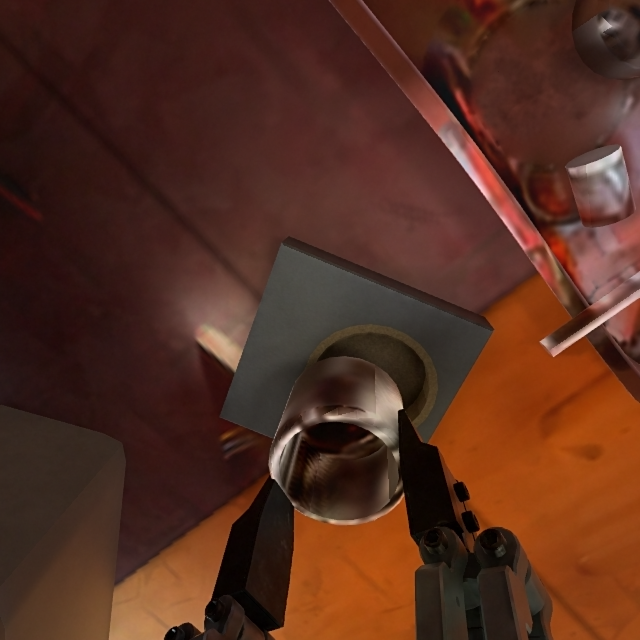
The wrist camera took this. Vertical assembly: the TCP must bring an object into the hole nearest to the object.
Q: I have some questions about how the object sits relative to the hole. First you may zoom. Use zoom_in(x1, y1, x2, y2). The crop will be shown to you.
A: zoom_in(200, 260, 450, 510)
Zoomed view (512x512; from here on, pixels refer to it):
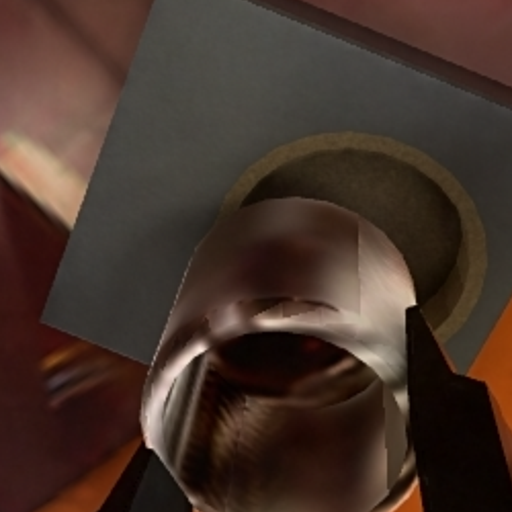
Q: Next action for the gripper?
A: Move the object 10.5 mm to the right and 10.4 mm nearer to the camera. Then guide it straight in.
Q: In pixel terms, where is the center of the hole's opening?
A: [346, 259]
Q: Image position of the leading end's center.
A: [297, 302]
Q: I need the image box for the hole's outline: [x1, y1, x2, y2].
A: [226, 147, 470, 362]
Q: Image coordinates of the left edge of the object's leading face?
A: [183, 293]
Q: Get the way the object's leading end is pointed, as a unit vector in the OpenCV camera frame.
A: [0.12, -0.33, 0.93]
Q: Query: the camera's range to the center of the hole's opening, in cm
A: 20.2 cm
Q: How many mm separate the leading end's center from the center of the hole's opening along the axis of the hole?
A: 2.8 mm
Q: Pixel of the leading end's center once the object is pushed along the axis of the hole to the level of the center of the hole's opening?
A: [298, 296]
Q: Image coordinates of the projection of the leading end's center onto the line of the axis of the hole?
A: [346, 265]
